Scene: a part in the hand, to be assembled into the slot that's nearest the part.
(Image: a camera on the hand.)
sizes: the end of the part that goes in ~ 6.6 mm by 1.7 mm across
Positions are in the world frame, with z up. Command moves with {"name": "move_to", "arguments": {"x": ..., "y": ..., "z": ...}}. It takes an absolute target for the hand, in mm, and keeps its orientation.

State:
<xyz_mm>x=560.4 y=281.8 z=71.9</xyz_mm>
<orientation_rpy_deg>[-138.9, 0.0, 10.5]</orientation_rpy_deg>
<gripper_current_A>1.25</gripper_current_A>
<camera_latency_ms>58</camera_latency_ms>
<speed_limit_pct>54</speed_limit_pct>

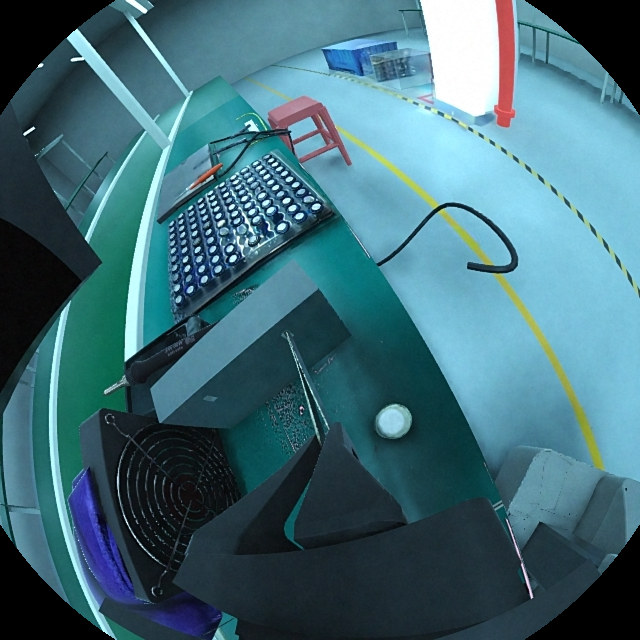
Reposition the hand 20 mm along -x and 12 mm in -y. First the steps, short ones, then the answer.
Now at x=560.4 y=281.8 z=71.9
Move by x=-20.0 y=-12.0 z=0.0
x: 560.4 - 20.0 = 540.4
y: 281.8 - 12.0 = 269.8
z: 71.9 + 0.0 = 71.9
So: {"name": "move_to", "arguments": {"x": 540.4, "y": 269.8, "z": 71.9}}

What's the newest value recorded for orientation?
[-138.9, 0.0, 10.5]
